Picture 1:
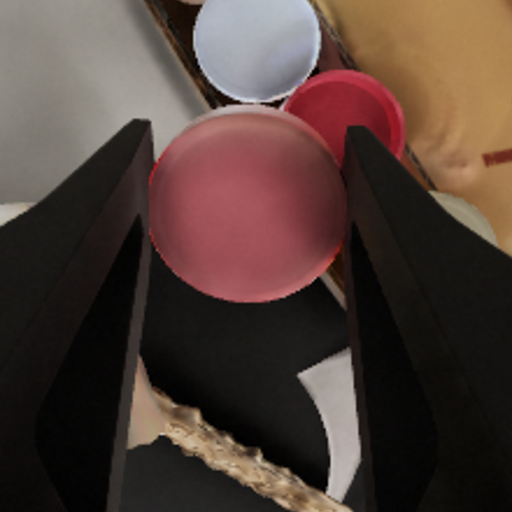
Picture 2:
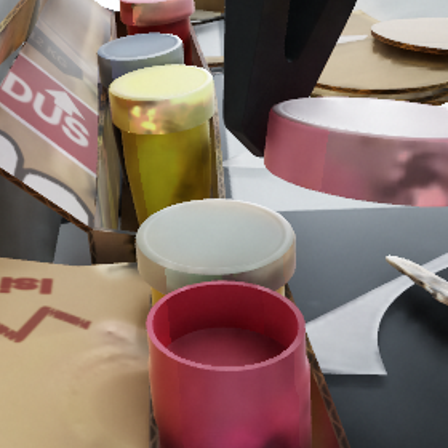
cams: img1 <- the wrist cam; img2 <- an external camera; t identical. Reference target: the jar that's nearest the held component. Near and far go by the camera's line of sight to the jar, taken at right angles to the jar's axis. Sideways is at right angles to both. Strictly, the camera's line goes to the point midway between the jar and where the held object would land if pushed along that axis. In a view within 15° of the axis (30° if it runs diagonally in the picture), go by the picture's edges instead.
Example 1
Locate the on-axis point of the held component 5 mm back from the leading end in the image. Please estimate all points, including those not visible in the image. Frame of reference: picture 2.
[378, 142]
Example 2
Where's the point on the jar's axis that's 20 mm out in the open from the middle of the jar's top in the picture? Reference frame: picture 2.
[215, 217]
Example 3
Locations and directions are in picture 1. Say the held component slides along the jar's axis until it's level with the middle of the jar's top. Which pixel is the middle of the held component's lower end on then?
[245, 194]
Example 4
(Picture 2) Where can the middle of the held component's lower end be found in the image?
[373, 175]
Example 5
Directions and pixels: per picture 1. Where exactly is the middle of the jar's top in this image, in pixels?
[343, 132]
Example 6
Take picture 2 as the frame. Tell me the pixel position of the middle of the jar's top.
[223, 322]
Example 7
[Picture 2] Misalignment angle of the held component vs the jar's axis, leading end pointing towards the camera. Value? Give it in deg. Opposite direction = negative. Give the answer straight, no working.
12
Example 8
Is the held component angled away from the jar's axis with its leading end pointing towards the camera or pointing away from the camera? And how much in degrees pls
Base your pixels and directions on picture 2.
12° towards
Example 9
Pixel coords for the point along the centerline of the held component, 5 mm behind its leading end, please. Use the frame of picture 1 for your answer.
[247, 204]
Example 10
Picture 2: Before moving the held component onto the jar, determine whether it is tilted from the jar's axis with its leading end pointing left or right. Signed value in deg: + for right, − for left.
-8
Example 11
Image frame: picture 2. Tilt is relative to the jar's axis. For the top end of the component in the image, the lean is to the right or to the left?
right
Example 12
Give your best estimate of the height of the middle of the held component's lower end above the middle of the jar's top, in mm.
25.1
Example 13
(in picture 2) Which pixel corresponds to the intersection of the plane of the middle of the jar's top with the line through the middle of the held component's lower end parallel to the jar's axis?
[371, 316]
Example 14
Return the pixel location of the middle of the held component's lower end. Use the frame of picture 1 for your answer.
[248, 196]
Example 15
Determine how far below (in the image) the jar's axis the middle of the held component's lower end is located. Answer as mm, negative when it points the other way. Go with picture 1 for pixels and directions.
12.3
